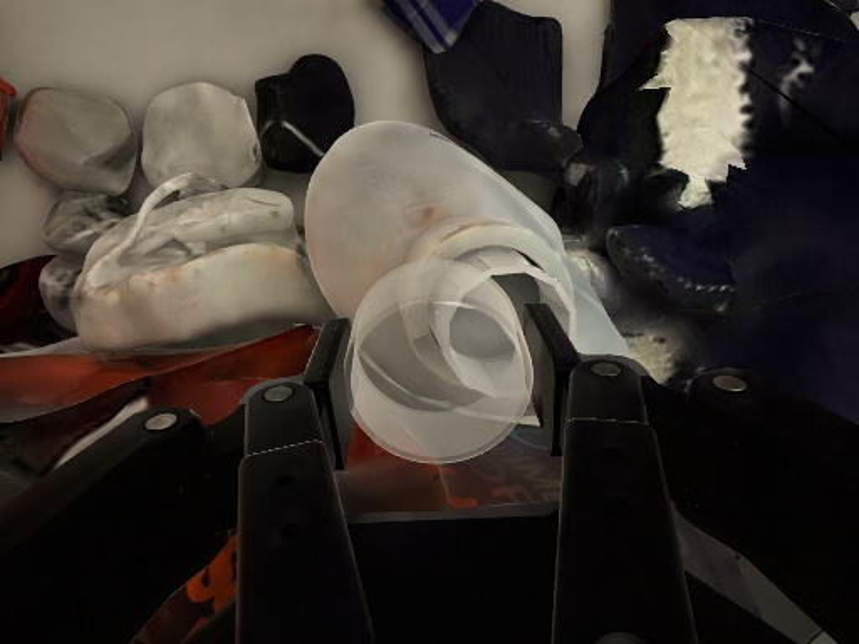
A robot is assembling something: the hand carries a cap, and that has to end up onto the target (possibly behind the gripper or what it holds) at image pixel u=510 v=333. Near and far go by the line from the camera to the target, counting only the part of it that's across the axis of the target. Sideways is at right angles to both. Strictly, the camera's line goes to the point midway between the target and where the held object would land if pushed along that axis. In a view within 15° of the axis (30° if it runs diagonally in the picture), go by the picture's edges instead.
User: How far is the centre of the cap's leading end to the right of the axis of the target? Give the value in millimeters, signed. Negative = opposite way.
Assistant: -19
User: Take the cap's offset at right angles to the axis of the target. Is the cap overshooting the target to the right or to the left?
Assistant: left
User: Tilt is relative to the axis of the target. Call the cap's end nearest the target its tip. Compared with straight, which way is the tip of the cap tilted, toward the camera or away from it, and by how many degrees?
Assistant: Toward the camera, 2°
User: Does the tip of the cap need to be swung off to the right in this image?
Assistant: No.
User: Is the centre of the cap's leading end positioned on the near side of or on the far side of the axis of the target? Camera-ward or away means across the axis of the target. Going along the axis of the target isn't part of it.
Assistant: Near side
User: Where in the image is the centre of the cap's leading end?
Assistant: (436, 341)
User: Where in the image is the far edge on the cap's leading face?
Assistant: (476, 404)
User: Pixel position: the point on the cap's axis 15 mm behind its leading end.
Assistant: (437, 365)
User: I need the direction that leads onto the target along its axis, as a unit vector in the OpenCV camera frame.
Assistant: [-0.11, -0.28, 0.96]
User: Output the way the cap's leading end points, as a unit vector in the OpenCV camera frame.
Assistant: [-0.02, -0.37, 0.93]
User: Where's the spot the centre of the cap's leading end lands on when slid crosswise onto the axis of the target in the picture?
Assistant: (515, 339)
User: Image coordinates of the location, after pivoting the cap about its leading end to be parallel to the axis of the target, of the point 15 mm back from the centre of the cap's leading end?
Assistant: (443, 360)
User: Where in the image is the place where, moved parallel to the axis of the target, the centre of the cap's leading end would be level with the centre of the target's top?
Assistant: (433, 335)
